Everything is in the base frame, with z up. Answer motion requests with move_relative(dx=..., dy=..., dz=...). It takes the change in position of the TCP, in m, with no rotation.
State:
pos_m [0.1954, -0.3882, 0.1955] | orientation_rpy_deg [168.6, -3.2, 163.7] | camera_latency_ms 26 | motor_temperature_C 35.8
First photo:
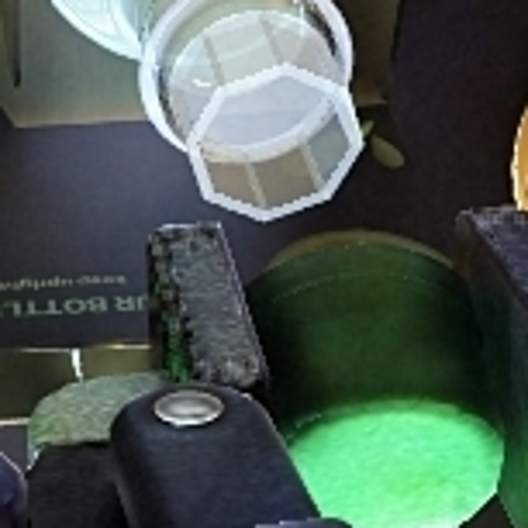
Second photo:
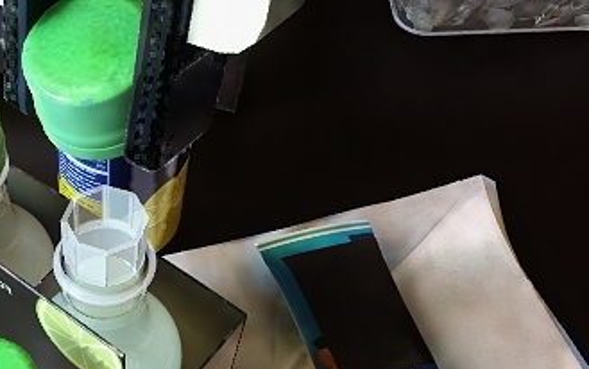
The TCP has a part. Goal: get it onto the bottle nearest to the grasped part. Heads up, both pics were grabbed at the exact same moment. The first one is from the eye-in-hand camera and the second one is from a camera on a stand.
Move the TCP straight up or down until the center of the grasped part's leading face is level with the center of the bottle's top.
move_relative(dx=0.0000, dy=0.0000, dz=-0.0364)
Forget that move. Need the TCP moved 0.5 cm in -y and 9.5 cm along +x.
move_relative(dx=0.0950, dy=-0.0050, dz=0.0000)
